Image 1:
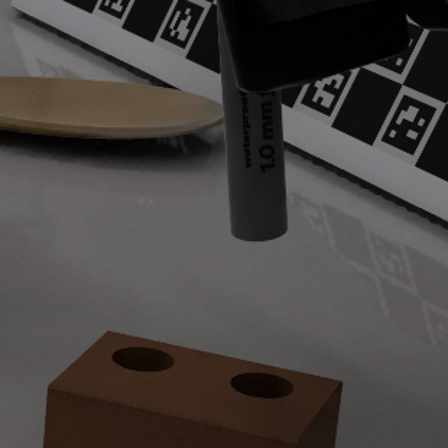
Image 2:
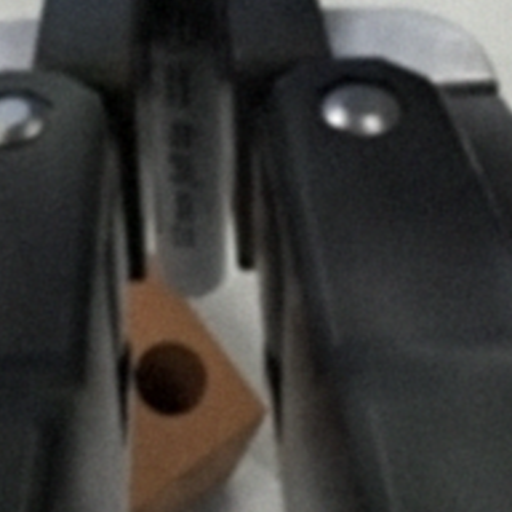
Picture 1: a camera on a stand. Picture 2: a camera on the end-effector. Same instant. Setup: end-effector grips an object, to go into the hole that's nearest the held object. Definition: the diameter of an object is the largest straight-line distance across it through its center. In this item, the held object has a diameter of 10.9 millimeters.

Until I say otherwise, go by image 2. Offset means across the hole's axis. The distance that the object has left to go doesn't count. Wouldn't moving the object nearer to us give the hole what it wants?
Yes

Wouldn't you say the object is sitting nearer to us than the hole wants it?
No

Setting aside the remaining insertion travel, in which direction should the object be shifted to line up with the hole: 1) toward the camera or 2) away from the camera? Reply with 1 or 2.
1

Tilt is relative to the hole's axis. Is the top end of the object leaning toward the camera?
Yes

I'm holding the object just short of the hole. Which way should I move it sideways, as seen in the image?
Right.

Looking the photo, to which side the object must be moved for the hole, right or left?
Right

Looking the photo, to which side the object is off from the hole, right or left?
Left

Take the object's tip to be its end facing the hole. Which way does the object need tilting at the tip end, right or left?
Left

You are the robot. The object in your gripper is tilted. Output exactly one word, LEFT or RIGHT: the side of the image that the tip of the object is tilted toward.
RIGHT

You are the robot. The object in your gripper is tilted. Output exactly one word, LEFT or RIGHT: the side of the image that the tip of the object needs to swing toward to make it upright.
LEFT
